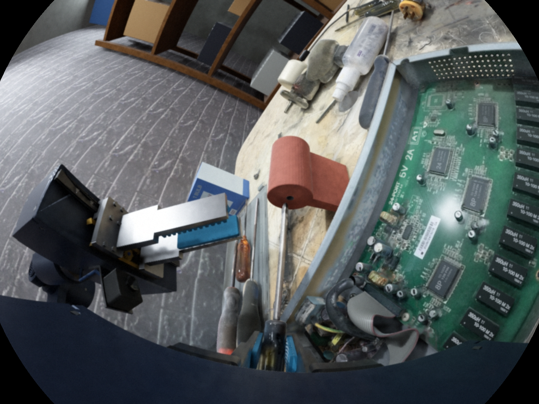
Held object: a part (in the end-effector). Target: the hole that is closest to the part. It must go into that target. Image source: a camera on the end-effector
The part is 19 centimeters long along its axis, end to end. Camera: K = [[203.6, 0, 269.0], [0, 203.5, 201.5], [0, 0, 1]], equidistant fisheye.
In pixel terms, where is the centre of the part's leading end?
[285, 202]
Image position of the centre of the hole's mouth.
[290, 198]
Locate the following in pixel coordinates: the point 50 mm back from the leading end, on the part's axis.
[281, 259]
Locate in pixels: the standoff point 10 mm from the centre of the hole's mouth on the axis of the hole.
[289, 207]
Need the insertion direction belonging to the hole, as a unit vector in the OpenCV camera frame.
[0.07, -0.85, 0.53]
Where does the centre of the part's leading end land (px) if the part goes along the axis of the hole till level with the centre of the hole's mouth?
[285, 199]
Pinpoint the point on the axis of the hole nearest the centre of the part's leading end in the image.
[290, 200]
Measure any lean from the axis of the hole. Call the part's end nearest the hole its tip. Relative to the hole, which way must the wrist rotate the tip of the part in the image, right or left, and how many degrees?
Left, 1.5 degrees
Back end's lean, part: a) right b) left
b
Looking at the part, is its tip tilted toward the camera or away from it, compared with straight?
toward
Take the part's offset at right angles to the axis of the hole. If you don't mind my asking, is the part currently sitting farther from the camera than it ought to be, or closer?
farther
